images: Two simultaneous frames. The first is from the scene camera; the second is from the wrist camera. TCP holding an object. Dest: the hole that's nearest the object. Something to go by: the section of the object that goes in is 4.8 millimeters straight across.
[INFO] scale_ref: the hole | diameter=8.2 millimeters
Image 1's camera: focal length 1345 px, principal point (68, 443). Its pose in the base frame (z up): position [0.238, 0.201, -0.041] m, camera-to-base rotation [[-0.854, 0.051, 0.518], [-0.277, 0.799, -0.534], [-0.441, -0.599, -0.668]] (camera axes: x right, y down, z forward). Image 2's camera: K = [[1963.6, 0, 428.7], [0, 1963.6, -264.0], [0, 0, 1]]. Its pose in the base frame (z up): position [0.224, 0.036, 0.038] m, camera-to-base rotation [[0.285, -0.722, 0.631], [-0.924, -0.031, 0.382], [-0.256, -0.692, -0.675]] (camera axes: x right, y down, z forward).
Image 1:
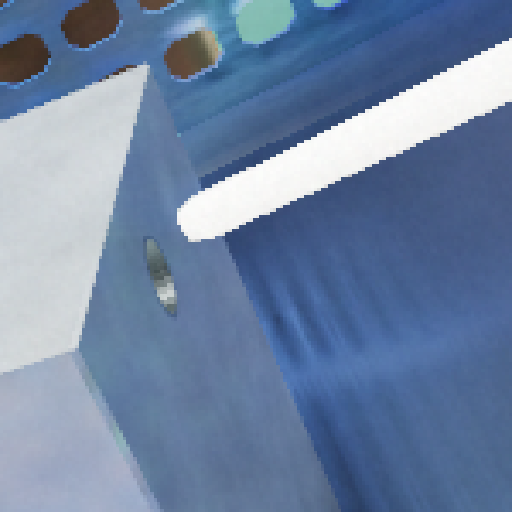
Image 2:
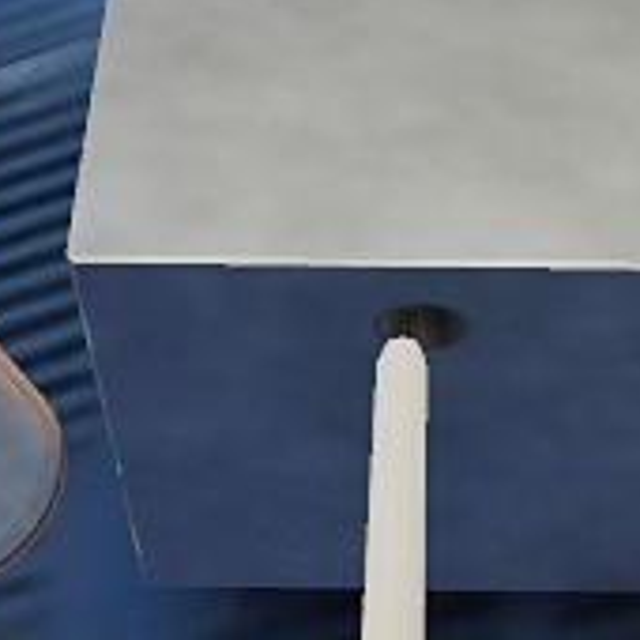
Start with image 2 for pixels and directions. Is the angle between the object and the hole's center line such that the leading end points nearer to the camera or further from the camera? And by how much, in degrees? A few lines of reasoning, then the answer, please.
If it were straight, the object would be seen about 62° from end-on
It's seen about 55° from end-on
Its back end leans 62 - 55 = 7° nearer to the camera, so its leading end points further from the camera
Answer: 7° further
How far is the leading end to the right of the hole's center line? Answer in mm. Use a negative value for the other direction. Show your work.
Leading end at (402, 348), hole at (422, 327)
Gap along the axis ≈ 5.1 mm
Pushed straight in, it lands at (403, 299)
Its miss has a component of 19.3 px to the left
Scale that way ≈ 10.38 px/mm
Offset = 19.3 / 10.38 = 1.9 mm
Answer: -1.9
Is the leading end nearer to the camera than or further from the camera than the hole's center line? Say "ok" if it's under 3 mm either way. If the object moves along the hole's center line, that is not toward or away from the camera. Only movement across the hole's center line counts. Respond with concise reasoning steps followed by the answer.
Image 2: leading end at (402, 348), hole at (422, 327)
Image 1: leading end at (185, 225), hole at (161, 276)
Let g be the gap along the axis, d the offset away from image 2's camera, and s the offset to the right in image 2
s ≈ -1.9 mm
In image 2 it looks 1.9 mm out along the axis: 0.88 g + 0.48 d = 1.9
In image 1 it looks -4.1 mm across the axis (down is positive): 0.91 d - 0.41 s = -4.1
Solving: g = 5.1 mm, d = -5.4 mm
Answer: nearer
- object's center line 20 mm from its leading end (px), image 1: (367, 138)
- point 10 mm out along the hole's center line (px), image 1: (249, 245)
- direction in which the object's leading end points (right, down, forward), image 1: [-0.84, 0.36, 0.40]
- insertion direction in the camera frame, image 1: [-0.90, 0.28, 0.34]
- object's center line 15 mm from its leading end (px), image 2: (397, 495)
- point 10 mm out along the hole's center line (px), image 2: (420, 425)
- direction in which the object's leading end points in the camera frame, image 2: [0.02, -0.62, 0.79]
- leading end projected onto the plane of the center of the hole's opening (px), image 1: (140, 242)
